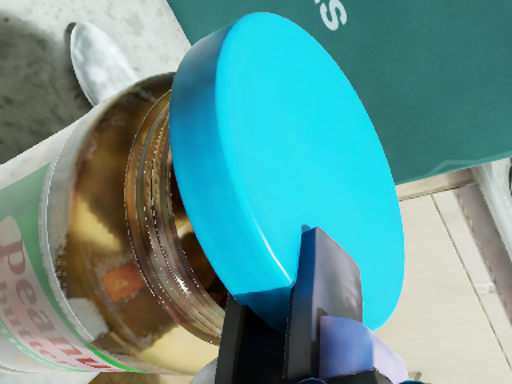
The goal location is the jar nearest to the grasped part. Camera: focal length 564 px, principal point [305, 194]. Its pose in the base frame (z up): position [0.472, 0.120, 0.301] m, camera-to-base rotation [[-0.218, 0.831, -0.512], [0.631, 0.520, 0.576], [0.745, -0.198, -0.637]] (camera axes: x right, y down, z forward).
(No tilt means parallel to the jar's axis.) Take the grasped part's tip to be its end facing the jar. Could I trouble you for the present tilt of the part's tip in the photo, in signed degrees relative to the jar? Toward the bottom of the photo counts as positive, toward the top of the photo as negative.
+5°
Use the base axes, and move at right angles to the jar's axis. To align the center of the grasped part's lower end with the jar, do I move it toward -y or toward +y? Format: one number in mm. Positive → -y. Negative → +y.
-7.3
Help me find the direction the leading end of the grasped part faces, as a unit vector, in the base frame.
[0.20, -0.08, -0.98]
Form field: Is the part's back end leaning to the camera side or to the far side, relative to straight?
The back end leans 11° to the far side.
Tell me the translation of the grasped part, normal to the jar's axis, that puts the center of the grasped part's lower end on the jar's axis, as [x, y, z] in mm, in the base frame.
[-1.9, 7.3, 0.0]
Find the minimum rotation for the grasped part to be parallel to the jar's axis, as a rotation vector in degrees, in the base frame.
[5, 11, 0]
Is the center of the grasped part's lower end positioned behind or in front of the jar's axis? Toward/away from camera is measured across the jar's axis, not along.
In front
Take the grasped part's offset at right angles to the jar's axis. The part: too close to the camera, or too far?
Too close
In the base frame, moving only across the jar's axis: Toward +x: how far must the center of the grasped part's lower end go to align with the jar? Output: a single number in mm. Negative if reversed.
-1.9
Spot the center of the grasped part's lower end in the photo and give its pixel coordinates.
[285, 183]
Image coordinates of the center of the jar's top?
[275, 198]
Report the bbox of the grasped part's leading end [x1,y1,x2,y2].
[167, 34, 364, 345]
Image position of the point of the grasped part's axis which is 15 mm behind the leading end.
[328, 166]
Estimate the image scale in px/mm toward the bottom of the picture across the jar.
3.1
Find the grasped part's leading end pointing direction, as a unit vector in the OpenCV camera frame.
[-0.82, 0.32, 0.47]
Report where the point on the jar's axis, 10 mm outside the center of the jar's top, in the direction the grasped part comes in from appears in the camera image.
[298, 192]
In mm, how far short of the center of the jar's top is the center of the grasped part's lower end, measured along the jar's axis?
11.5 mm
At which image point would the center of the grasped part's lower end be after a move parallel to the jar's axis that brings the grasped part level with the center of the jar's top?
[258, 191]
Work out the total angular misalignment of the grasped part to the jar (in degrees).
12°
